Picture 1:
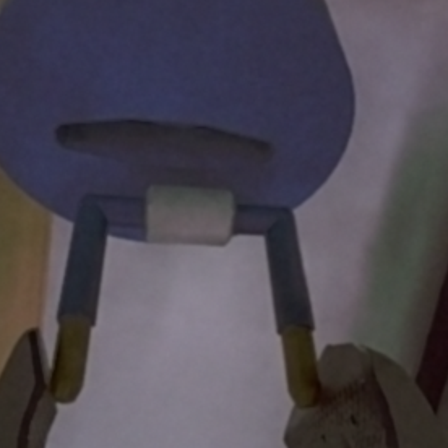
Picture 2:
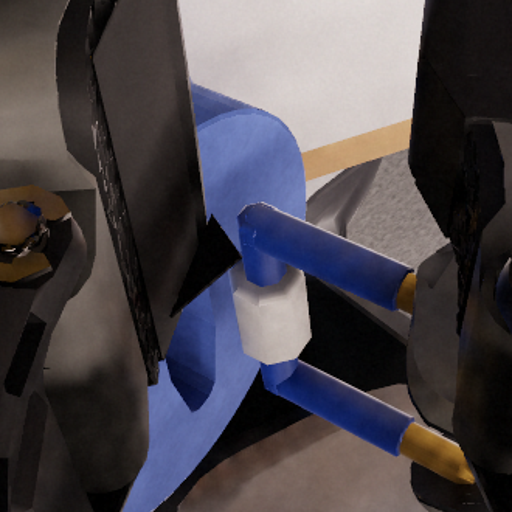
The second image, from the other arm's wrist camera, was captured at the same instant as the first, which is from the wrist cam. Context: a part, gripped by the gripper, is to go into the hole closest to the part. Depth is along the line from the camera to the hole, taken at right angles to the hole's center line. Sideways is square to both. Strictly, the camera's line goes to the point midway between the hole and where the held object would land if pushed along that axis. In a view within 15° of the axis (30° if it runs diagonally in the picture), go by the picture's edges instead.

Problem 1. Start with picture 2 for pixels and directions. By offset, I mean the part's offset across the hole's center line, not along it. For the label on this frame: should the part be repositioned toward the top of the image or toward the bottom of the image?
Bottom
